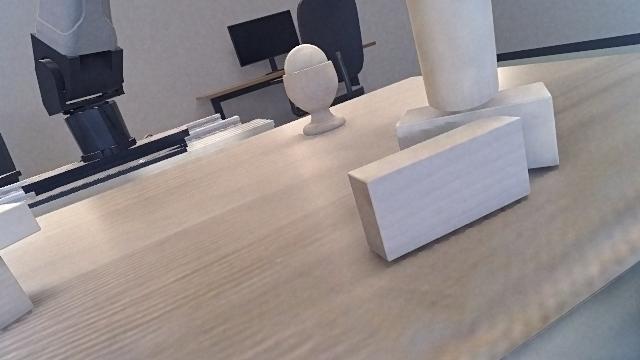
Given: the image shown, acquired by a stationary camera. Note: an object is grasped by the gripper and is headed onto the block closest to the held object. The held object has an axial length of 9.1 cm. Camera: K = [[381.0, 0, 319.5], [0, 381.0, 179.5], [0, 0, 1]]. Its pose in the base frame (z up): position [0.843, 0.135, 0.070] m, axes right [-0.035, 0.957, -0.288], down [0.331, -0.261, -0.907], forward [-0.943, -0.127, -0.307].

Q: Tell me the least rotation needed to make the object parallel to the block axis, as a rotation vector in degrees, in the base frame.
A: [-4, -16, 0]

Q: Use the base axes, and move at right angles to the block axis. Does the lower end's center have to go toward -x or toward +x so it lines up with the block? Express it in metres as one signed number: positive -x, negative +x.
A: -0.0004

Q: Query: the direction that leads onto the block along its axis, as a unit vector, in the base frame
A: [0.00, 0.00, -1.00]

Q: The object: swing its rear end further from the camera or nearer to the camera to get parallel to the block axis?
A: Further

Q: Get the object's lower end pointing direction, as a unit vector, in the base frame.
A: [-0.28, 0.06, -0.96]

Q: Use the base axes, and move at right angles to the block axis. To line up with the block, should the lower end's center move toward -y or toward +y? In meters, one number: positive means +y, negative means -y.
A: 0.0015
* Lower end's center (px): x=462, y=93
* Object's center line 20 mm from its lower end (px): x=455, y=50
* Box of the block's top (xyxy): [393, 80, 552, 126]
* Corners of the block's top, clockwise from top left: x=405, y=109, x=543, y=80, x=552, y=95, x=393, y=126
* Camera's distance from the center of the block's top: 18.6 cm
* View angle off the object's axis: 62 deg
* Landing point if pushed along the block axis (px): x=464, y=104
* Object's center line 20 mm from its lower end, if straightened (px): x=454, y=47
